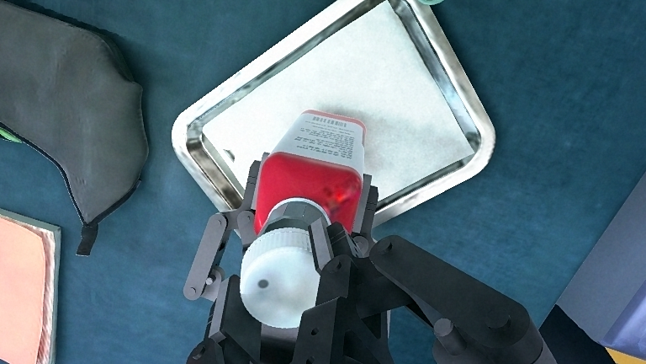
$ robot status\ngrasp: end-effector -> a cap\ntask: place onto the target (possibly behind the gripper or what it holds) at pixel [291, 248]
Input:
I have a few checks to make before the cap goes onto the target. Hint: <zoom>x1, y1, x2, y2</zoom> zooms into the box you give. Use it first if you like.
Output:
<zoom>220, 190, 360, 330</zoom>
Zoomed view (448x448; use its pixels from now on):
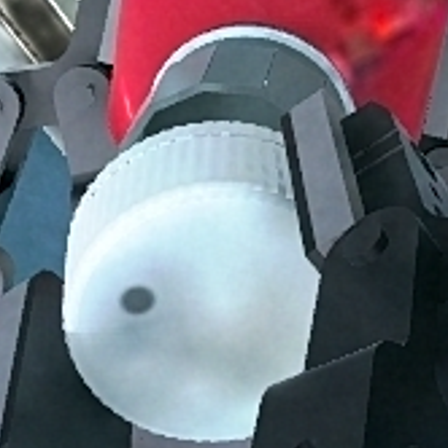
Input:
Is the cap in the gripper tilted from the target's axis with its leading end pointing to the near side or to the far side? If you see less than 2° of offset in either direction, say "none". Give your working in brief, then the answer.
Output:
Leading end at (214,246)
10 mm back along its center line: (218,287)
If it were straight, that would be at (200,287)
The difference has a component of 5.0 px to the near side
At about 6.08 px/mm, that's 5.0 / 6.08 = 0.8 mm
Its back end leans asin(0.8 / 10) = 5° that way, so its leading end points to the far side
Answer: Far side
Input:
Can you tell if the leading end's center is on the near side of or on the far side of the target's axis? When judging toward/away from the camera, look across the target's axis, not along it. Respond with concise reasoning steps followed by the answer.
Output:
Leading end at (214,246), target at (228,187)
Gap along the axis ≈ 13.3 mm
Pushed straight on, it lands at (231,197)
Its miss has a component of 8.8 px to the far side
Scale that way ≈ 5.62 px/mm
Offset = 8.8 / 5.62 = 1.6 mm
Answer: Far side
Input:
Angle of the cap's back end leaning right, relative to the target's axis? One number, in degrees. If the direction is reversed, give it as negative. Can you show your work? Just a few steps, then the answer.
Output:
Leading end at (214,246)
10 mm back along its center line: (218,287)
If it were straight, that would be at (200,287)
The difference has a component of 16.7 px right
At about 7.41 px/mm, that's 16.7 / 7.41 = 2.3 mm
Its back end leans asin(2.3 / 10) = 13° that way, so its leading end points left
Answer: 13
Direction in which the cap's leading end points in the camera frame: [-0.13, -0.36, 0.92]
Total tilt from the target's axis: 14°
